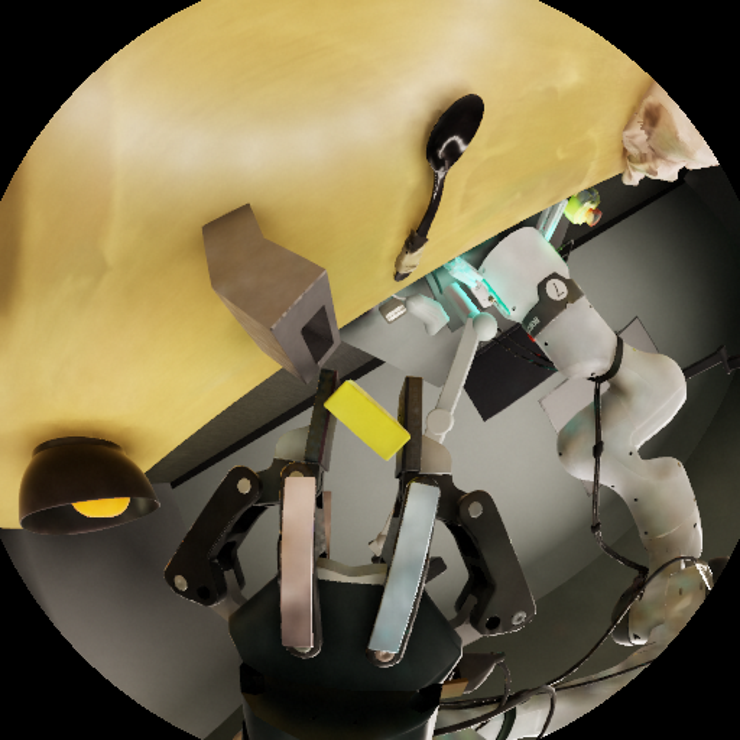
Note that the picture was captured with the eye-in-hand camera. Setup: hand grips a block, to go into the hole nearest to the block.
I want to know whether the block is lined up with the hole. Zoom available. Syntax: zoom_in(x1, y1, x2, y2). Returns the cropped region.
zoom_in(200, 260, 430, 490)
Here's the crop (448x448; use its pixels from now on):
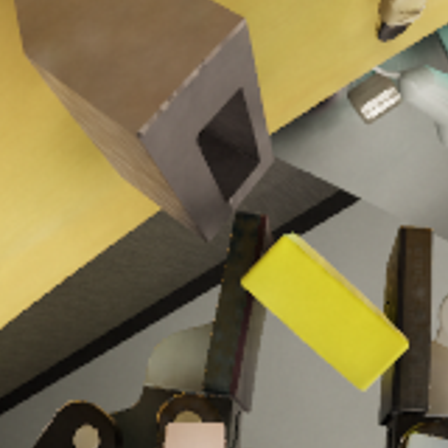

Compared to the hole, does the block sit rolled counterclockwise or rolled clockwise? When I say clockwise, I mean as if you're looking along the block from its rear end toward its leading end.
counterclockwise

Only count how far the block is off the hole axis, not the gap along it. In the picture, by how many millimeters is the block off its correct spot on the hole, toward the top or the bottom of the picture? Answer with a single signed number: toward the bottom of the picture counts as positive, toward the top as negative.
+13 mm

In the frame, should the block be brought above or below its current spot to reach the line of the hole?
Above

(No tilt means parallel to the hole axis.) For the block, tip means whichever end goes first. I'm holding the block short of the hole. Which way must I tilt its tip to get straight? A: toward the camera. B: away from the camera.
B

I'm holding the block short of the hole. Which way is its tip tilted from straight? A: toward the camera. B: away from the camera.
A

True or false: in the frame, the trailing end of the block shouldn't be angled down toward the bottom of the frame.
True

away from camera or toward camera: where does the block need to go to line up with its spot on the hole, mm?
away from camera, 6 mm

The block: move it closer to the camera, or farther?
Farther

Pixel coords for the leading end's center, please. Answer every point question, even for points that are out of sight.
x=270, y=252

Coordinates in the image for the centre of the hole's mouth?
x=232, y=151

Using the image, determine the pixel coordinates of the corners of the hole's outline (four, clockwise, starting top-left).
x=242, y=84, x=261, y=161, x=226, y=205, x=194, y=137

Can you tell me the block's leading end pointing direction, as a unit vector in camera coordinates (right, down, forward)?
[-0.73, -0.68, 0.05]

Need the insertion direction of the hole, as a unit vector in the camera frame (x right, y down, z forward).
[-0.82, -0.54, 0.19]

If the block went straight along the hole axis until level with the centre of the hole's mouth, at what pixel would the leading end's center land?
x=189, y=194

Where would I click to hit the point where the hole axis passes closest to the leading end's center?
x=311, y=204
